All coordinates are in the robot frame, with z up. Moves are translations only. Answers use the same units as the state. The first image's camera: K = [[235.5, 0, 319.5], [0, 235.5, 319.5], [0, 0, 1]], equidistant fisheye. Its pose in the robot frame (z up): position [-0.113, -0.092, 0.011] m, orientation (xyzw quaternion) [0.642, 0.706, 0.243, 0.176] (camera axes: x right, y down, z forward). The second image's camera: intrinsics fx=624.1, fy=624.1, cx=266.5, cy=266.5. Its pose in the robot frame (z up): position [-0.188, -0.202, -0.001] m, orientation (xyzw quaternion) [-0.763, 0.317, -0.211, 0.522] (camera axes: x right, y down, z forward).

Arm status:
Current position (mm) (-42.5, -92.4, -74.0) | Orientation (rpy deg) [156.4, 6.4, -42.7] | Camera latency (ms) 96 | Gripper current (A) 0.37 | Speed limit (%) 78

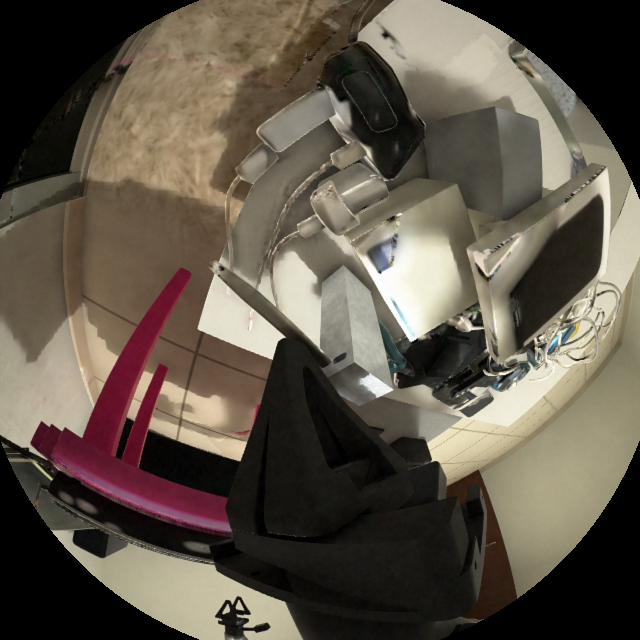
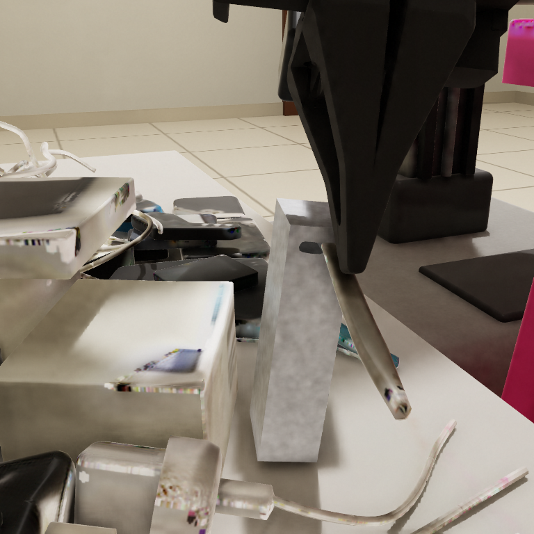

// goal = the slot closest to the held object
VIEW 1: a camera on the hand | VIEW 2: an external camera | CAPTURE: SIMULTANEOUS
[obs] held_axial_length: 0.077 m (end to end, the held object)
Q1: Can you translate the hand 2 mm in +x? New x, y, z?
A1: (-40.5, -92.4, -74.0)
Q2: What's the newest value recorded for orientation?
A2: [156.4, 6.4, -42.7]
